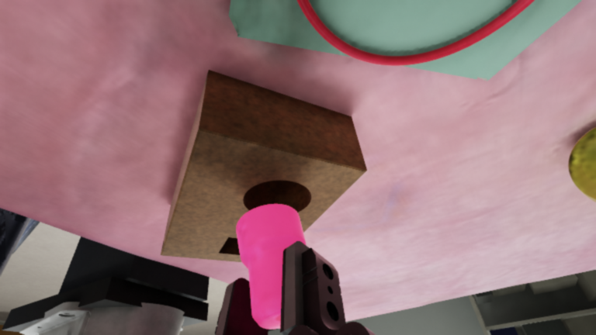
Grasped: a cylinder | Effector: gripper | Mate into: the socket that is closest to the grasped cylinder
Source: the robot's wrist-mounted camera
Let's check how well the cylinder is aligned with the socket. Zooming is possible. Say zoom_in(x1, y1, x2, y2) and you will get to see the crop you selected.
zoom_in(120, 135, 320, 335)
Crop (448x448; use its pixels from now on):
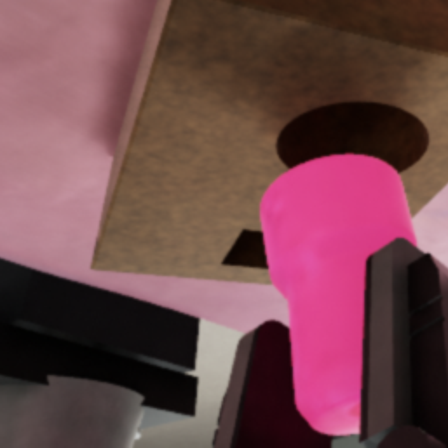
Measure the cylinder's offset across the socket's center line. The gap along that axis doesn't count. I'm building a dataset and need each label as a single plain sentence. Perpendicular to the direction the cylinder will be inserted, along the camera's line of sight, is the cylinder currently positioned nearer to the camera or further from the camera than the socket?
It is positioned nearer to the camera.
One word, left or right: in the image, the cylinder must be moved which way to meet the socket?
right
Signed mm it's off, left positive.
5.9 mm
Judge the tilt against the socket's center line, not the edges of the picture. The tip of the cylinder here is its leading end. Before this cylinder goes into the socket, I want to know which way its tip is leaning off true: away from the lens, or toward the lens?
Away from the lens
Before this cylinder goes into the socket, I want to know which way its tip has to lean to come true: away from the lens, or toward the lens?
Toward the lens
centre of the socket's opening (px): (353, 146)
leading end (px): (331, 193)
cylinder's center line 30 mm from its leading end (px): (356, 316)
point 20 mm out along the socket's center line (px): (357, 217)
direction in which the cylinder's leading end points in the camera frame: [-0.24, -0.72, 0.65]
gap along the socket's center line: 16.4 mm
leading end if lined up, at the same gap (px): (356, 204)
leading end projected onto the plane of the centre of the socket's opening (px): (329, 134)
